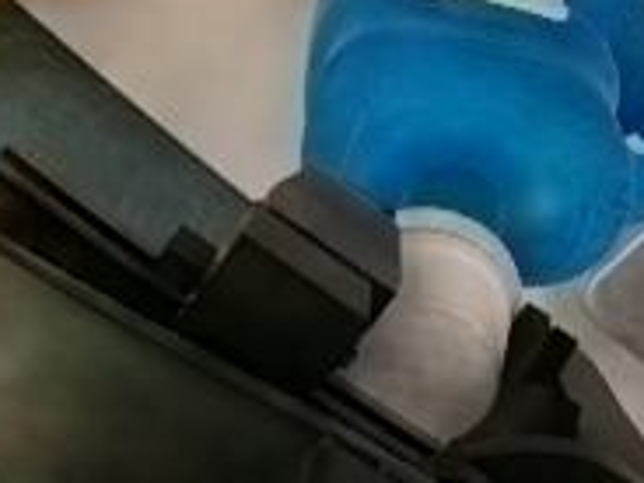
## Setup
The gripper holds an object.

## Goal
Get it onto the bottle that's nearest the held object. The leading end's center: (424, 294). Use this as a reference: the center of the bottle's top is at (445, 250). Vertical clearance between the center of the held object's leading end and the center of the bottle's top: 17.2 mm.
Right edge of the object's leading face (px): (519, 308)
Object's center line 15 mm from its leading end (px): (419, 344)
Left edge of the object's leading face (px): (329, 277)
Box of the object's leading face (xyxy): [329, 205, 520, 377]
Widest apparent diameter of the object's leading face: 192 px
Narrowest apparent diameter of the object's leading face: 170 px
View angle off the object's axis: 24 degrees
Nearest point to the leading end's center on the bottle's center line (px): (433, 315)
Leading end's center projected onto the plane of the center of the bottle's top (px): (437, 230)
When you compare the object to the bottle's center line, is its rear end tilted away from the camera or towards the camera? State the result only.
Towards
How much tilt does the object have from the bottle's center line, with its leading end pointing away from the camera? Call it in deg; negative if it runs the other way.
9
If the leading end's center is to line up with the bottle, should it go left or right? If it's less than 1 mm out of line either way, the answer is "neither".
Right
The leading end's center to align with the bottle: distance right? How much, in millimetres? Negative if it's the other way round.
1.7
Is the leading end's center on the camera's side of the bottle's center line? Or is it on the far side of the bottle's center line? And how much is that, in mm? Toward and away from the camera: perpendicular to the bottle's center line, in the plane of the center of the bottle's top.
3.1 mm to the camera's side
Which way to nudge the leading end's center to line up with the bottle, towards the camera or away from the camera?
Away
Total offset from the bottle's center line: 3.5 mm
